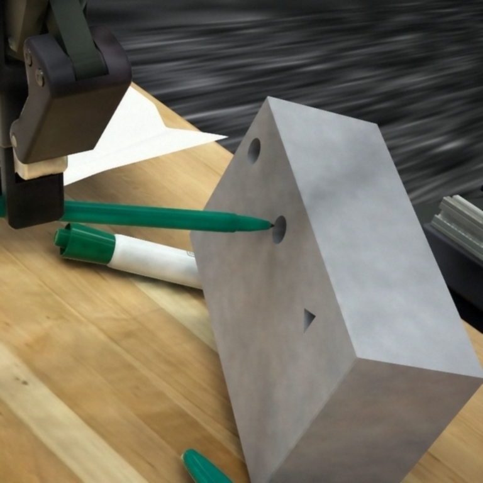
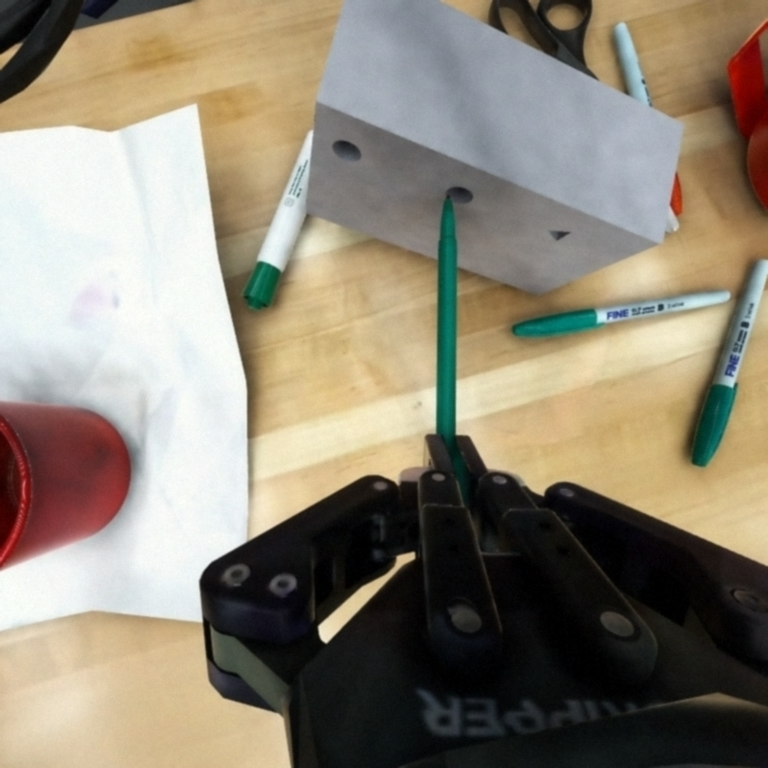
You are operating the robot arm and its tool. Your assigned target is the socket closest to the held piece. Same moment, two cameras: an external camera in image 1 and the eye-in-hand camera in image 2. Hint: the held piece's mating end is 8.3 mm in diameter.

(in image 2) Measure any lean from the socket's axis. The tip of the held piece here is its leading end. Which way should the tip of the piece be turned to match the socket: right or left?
Right
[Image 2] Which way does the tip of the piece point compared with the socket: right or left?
Left
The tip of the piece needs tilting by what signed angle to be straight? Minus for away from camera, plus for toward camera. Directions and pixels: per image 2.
-2°
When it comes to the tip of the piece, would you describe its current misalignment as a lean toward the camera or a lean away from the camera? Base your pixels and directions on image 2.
Toward
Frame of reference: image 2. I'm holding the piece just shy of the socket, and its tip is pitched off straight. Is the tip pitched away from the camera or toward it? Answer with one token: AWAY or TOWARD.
TOWARD
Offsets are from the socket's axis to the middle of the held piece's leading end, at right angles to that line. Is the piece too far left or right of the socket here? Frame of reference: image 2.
left
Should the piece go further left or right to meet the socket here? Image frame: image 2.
right
